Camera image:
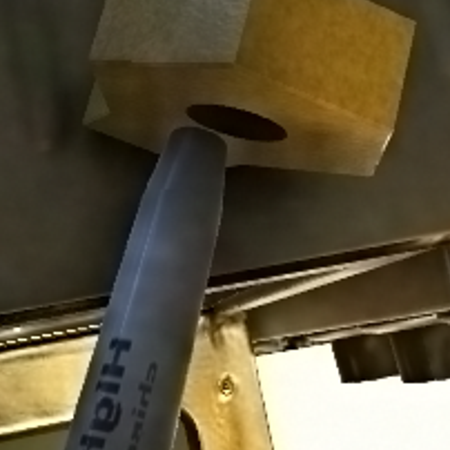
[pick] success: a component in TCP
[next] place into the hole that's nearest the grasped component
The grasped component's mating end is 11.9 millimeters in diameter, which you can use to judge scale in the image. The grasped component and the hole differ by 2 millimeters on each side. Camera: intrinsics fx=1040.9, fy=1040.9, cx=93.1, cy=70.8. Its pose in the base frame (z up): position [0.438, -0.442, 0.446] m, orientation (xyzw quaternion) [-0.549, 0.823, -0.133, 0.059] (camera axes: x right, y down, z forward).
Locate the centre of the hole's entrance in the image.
(235, 123)
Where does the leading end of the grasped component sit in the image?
(199, 140)
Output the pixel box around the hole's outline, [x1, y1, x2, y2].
[185, 103, 286, 141]
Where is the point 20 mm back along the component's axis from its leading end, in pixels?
(168, 256)
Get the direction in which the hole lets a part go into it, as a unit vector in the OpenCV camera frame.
[0.28, -0.92, 0.28]
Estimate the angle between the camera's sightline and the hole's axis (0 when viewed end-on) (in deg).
74.1
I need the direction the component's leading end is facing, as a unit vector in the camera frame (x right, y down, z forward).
[0.28, -0.83, 0.48]
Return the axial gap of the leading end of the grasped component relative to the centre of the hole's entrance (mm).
3.2
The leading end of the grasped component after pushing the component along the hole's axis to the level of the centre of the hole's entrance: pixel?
(204, 121)
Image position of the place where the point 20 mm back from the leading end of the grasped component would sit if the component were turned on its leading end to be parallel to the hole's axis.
(166, 262)
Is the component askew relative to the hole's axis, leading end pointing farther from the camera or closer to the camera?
Farther
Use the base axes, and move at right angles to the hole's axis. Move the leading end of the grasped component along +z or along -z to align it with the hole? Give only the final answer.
+z
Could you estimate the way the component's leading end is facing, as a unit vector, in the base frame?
[0.75, -0.63, -0.21]
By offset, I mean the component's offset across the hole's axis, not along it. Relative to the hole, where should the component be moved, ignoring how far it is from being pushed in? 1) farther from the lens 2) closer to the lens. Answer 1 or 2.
2
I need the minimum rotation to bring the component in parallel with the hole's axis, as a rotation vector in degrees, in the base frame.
[-8, -10, 1]
